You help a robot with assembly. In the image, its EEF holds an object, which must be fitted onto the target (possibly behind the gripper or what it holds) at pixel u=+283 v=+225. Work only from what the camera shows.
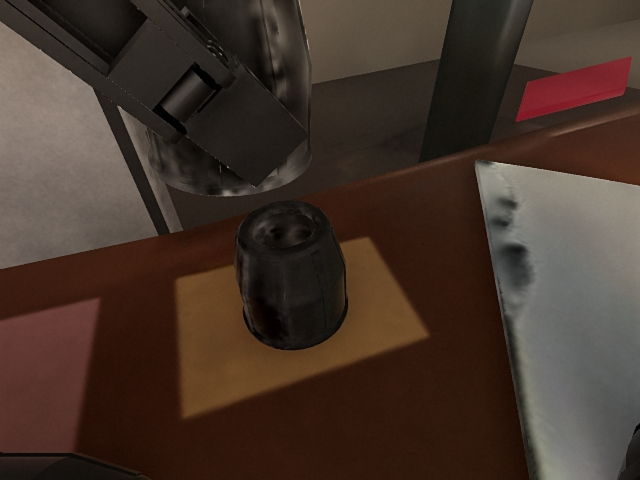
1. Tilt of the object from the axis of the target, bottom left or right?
left

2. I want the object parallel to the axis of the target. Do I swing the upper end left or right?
left

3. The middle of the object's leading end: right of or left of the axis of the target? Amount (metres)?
left, 0.0117 m

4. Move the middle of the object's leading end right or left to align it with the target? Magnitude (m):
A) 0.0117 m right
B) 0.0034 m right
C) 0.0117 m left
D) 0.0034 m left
A

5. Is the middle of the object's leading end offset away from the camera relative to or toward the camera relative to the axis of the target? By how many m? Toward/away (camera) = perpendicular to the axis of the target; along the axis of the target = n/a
toward, 0.0038 m

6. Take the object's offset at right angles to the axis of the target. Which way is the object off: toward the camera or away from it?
Toward the camera, 3.8 mm.

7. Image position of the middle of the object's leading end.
[233, 154]

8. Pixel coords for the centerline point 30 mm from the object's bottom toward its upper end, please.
[221, 43]

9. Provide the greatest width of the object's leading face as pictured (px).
162 px

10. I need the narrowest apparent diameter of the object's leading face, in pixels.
73 px

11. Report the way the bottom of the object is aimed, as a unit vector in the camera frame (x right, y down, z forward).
[-0.05, 0.77, 0.63]

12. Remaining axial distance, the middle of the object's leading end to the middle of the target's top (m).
0.0327 m

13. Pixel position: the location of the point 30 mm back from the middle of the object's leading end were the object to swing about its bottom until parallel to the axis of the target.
[208, 44]

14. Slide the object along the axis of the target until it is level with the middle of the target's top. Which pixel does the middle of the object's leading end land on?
[252, 237]
